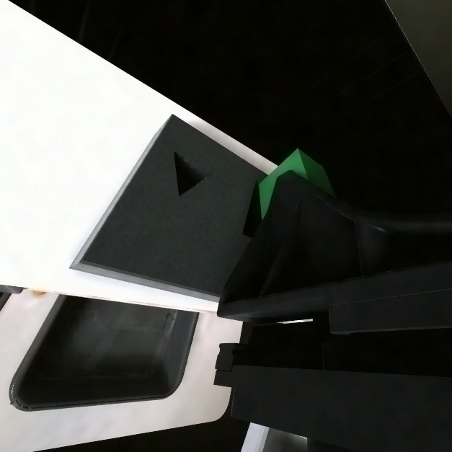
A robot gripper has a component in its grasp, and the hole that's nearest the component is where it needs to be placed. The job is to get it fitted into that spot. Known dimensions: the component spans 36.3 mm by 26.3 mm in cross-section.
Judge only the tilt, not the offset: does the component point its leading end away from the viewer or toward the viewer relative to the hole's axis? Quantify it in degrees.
Toward, 13 degrees
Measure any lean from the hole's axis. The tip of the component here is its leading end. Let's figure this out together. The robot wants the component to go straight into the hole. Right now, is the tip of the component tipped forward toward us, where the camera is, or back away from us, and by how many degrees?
Forward toward us, 13 degrees.
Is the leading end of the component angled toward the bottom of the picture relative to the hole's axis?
Yes
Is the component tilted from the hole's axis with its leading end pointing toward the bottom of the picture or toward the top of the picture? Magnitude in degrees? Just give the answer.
Down, 19 degrees
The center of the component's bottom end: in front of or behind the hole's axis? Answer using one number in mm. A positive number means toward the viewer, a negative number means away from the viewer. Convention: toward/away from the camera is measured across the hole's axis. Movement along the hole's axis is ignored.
-0.1
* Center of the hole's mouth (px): (266, 213)
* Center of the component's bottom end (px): (275, 211)
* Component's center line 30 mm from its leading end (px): (307, 184)
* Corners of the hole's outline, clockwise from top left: (256, 179), (285, 197), (277, 249), (242, 233)
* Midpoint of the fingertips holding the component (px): (299, 183)
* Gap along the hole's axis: 8.8 mm
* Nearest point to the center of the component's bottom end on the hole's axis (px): (275, 210)
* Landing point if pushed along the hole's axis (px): (266, 213)
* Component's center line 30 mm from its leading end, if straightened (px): (309, 199)
